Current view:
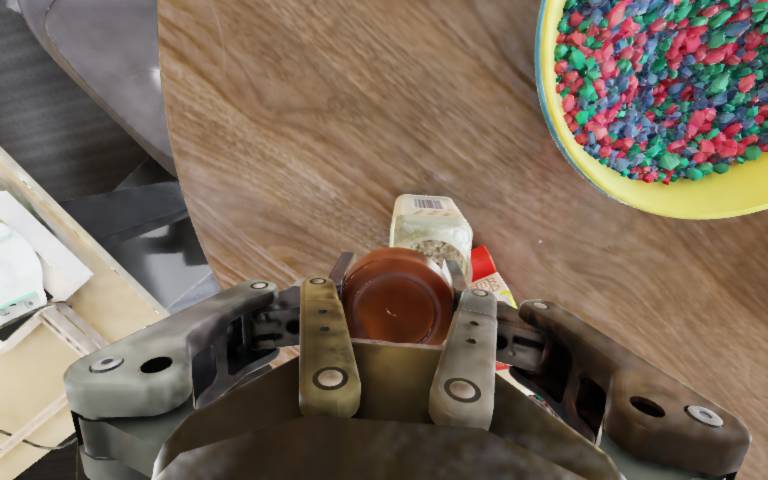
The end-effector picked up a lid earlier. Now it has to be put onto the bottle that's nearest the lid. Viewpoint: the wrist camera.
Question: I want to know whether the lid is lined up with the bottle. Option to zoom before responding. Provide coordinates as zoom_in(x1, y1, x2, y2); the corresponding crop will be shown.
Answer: zoom_in(280, 140, 500, 360)
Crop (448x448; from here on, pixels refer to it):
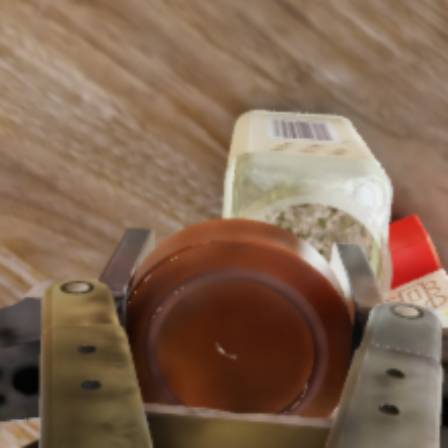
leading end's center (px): [236, 323]
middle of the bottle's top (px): [308, 274]
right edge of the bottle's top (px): [393, 271]
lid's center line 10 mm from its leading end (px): [235, 348]
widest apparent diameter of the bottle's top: 167 px
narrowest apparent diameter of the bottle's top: 153 px
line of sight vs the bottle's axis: 22°
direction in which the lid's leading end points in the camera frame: [0.05, -0.29, 0.95]
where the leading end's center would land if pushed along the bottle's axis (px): [239, 277]
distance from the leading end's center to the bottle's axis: 15.9 mm
